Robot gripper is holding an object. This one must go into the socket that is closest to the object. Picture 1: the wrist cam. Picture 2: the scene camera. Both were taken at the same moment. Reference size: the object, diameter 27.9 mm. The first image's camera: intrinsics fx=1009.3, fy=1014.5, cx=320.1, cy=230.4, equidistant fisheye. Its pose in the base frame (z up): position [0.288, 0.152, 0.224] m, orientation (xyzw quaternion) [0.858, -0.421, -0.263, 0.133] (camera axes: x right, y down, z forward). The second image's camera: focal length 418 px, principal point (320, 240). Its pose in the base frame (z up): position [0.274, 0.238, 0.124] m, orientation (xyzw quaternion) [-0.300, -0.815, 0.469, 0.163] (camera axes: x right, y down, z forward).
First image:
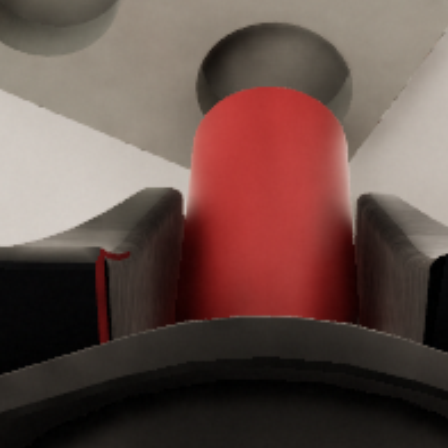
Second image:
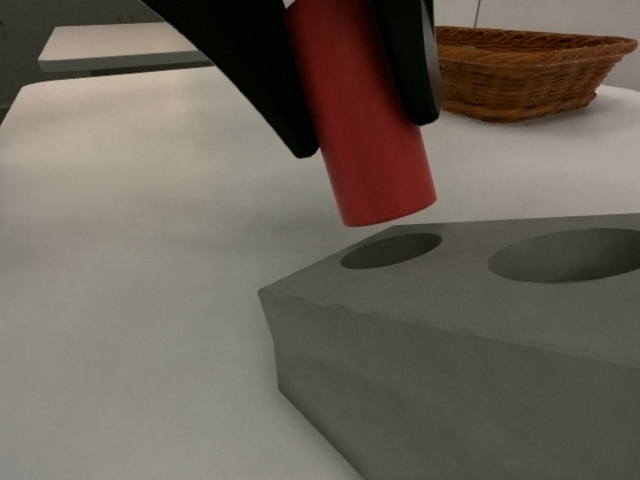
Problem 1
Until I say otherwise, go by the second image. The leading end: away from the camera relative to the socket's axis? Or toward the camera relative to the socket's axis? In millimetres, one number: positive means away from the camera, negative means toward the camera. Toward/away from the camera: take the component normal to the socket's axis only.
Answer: 6
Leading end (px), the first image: (270, 149)
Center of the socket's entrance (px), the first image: (274, 90)
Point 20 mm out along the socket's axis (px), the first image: (271, 156)
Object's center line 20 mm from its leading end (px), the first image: (268, 221)
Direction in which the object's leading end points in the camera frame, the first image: [-0.03, -0.66, 0.75]
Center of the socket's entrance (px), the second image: (389, 249)
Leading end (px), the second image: (389, 212)
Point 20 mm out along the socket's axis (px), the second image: (371, 180)
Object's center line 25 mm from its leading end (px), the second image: (365, 126)
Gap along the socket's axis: 9 mm
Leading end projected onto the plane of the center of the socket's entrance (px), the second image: (396, 242)
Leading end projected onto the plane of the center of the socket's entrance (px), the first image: (271, 120)
